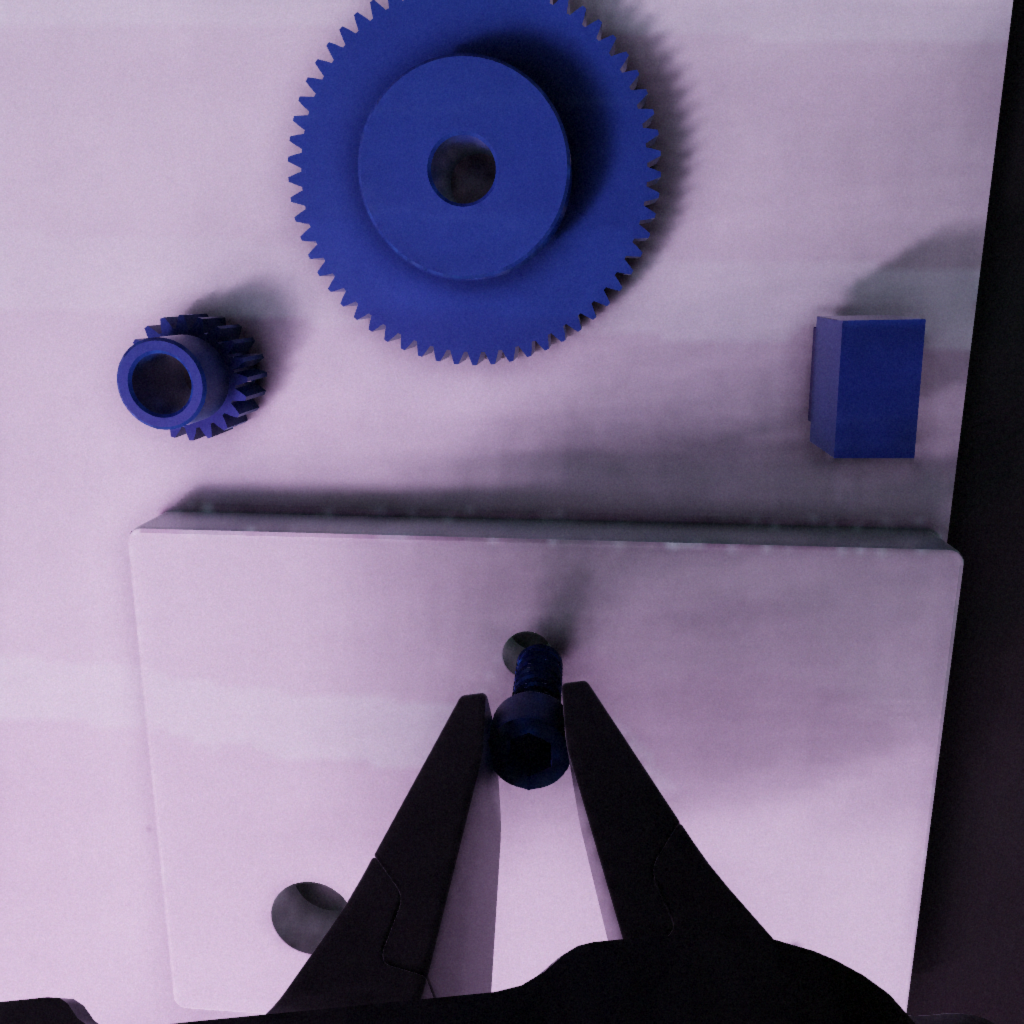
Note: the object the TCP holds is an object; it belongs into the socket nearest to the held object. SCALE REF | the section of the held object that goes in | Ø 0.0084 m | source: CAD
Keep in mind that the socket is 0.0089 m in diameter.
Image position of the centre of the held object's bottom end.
(539, 663)

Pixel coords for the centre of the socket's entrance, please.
(527, 655)

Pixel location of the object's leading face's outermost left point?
(516, 659)

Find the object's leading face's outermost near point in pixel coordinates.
(543, 642)

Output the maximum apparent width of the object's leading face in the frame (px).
46 px

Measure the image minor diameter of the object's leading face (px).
40 px

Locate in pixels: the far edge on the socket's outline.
(523, 677)

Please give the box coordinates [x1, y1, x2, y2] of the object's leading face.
[516, 642, 562, 683]

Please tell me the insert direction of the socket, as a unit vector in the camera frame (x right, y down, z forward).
[0.09, -0.24, 0.97]

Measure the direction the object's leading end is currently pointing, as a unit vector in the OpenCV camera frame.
[0.08, -0.32, 0.94]

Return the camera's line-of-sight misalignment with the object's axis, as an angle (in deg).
28.3°

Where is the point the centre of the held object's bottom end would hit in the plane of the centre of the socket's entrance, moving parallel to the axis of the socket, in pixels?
(540, 656)

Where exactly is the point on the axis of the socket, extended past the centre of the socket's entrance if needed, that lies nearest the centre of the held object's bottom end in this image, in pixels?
(526, 661)

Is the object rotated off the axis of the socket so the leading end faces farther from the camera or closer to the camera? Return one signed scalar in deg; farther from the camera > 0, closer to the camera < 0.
-4.9

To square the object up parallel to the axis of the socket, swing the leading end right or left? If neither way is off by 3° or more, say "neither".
neither
